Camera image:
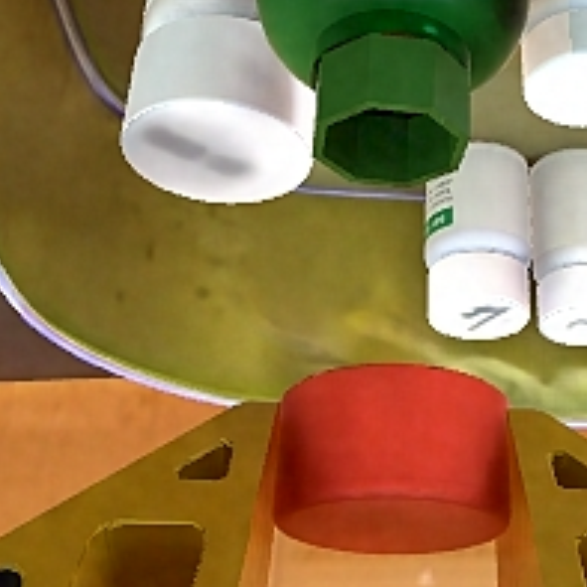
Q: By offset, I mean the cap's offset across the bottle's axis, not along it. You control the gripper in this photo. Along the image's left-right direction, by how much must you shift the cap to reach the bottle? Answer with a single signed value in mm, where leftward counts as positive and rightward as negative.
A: +2 mm
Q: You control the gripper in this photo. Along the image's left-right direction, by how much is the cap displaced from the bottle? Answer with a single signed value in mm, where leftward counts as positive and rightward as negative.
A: -2 mm
